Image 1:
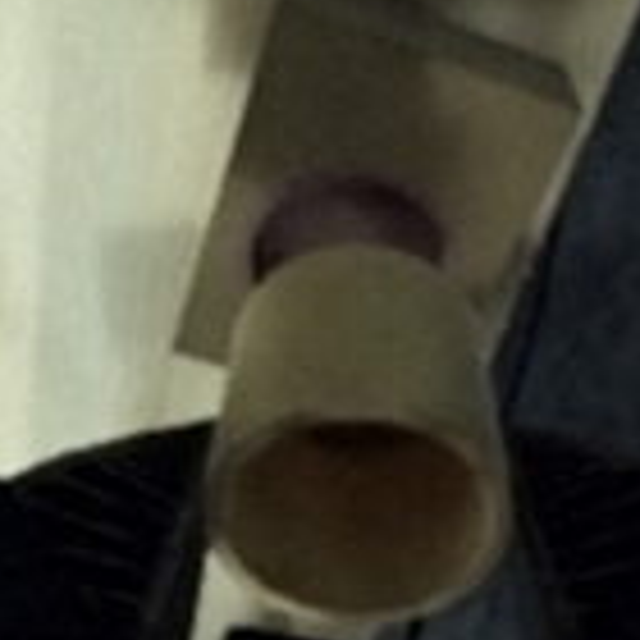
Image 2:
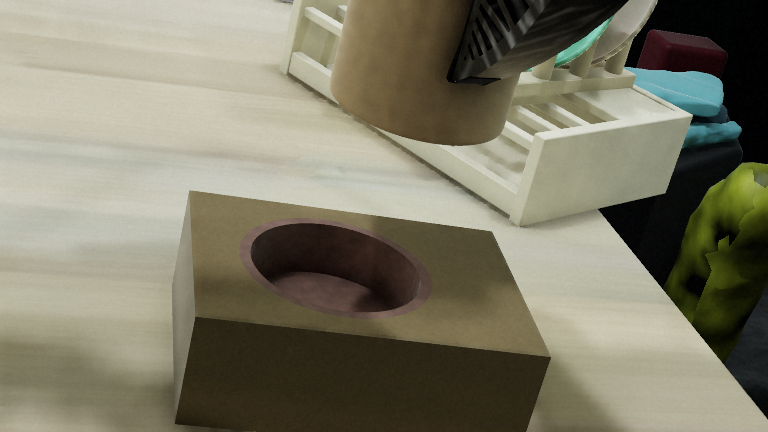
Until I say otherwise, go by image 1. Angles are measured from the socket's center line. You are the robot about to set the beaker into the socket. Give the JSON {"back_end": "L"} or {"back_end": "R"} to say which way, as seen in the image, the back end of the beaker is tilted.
{"back_end": "R"}
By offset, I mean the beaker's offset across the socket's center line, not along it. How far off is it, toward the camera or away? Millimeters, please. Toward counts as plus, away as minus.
+12.8 mm
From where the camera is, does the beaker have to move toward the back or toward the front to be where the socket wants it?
back
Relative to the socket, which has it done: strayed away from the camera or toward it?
toward
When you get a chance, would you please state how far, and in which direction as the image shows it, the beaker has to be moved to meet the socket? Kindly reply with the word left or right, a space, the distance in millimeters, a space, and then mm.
left 3.6 mm
